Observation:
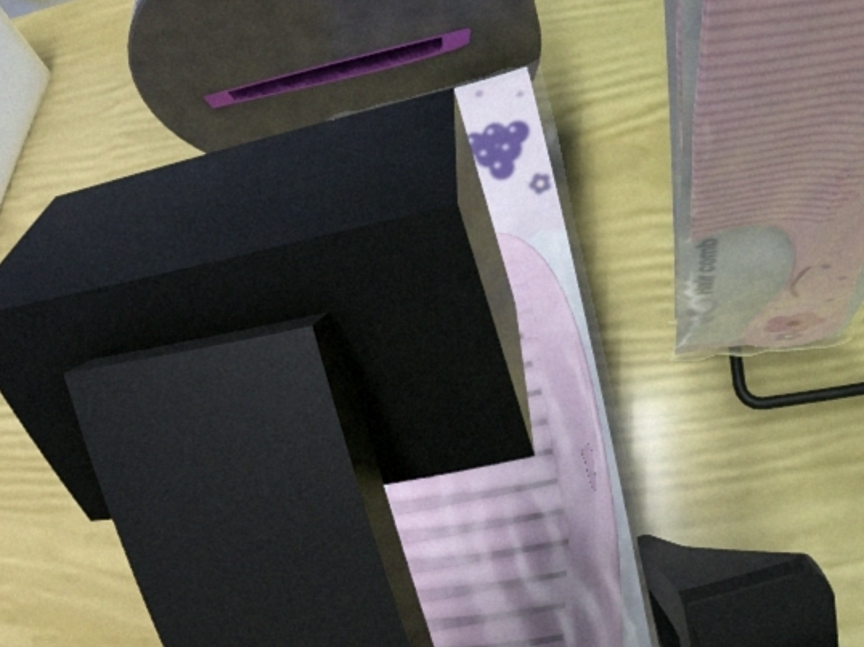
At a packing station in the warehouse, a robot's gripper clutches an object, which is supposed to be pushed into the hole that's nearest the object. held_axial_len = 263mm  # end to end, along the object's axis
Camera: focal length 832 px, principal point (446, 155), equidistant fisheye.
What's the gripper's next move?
Swing the object's rear end 3° left and 3° to the near side, pivoting on its leading end. Move the object 26.7 mm left and 2.0 mm to the far side. Then guide it straight in.

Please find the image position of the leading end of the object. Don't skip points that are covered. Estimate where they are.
(429, 88)

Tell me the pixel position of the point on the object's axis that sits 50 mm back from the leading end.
(457, 249)

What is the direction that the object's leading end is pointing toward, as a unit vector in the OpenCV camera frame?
[-0.15, -0.85, 0.50]

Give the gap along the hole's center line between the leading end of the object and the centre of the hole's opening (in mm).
10.1 mm

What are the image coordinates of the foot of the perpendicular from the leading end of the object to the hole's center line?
(335, 99)
